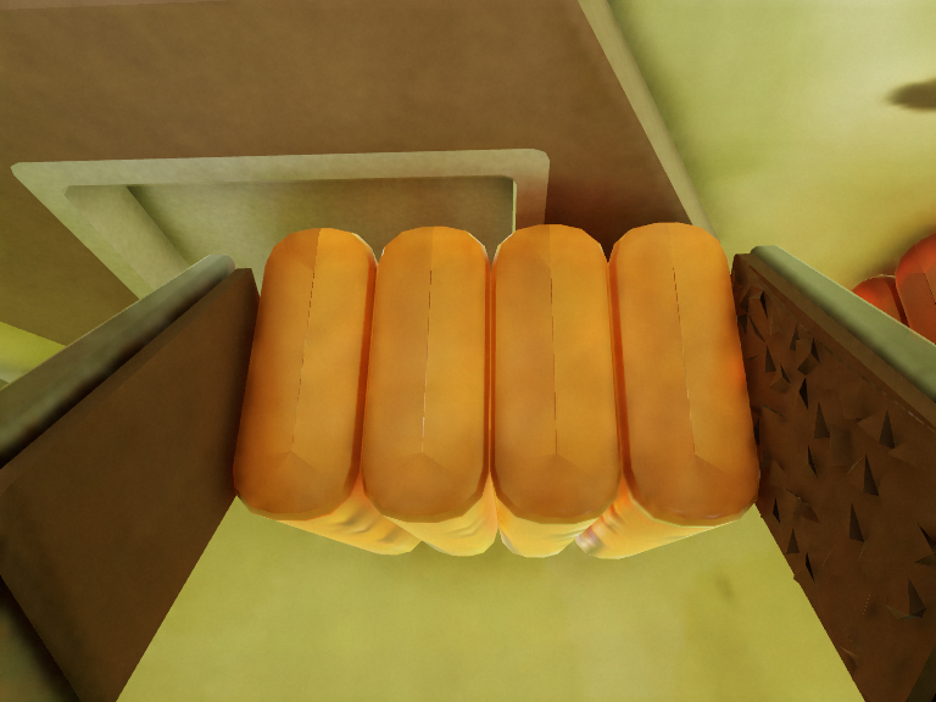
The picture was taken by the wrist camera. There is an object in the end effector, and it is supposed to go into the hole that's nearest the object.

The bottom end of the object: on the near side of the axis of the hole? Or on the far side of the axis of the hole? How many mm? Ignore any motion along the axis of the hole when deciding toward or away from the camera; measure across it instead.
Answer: 8.7 mm to the near side
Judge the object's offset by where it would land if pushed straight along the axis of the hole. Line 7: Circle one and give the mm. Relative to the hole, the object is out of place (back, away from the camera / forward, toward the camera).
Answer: Forward, toward the camera, 8.7 mm
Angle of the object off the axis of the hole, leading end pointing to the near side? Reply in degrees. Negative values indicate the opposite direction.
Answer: 5
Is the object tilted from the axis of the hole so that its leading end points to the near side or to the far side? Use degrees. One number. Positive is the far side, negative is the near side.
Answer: -5
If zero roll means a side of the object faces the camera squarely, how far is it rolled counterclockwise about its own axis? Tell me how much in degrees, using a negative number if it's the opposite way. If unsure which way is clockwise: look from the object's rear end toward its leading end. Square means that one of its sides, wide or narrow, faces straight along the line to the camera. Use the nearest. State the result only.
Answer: 1
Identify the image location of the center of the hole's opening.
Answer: (341, 309)
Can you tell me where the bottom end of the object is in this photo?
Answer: (495, 323)
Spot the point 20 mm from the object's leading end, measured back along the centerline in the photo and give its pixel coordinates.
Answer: (495, 426)
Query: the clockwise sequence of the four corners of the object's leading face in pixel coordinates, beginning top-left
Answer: (282, 223), (709, 216), (622, 381), (378, 381)
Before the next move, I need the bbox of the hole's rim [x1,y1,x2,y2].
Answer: [55, 174, 516, 384]
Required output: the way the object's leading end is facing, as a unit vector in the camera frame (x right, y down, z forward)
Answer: [0.02, -0.93, 0.37]
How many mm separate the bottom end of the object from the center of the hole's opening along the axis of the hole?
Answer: 5.8 mm
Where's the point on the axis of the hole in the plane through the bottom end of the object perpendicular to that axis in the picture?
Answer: (338, 335)
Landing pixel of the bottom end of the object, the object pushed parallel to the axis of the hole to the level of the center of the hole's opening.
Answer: (495, 296)
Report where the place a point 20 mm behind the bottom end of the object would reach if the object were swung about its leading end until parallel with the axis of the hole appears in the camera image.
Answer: (496, 423)
